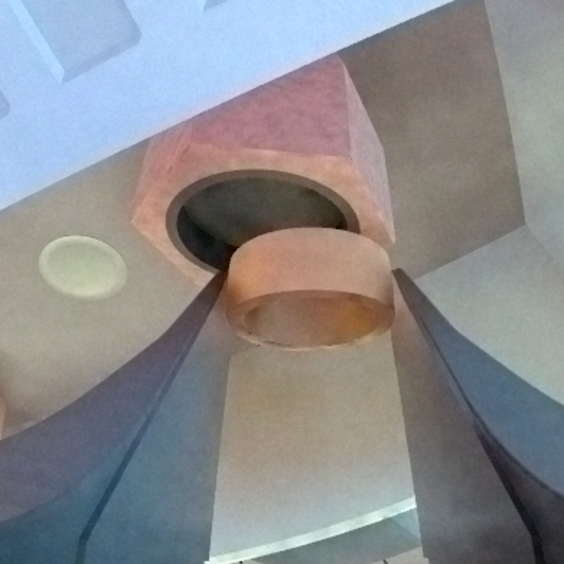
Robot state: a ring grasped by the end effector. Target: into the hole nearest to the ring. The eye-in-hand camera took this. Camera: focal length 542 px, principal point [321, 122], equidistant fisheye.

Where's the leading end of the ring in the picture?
[310, 267]
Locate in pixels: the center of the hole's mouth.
[262, 235]
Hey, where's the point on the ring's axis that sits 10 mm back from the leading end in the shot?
[310, 303]
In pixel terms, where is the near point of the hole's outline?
[260, 177]
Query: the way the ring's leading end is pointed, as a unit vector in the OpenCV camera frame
[-0.02, -0.73, 0.68]
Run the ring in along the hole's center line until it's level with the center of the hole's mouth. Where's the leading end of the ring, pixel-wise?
[309, 259]
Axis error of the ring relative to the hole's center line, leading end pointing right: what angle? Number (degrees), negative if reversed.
-1
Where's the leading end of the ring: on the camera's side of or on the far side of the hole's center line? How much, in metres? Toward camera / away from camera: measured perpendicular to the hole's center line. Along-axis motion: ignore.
far side, 0.0101 m
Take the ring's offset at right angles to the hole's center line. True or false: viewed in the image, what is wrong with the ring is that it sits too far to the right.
True
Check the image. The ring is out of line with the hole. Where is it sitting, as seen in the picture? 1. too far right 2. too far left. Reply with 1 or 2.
1
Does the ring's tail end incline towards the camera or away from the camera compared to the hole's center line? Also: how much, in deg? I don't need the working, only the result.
away, 5°
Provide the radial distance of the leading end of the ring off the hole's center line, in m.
0.0158 m
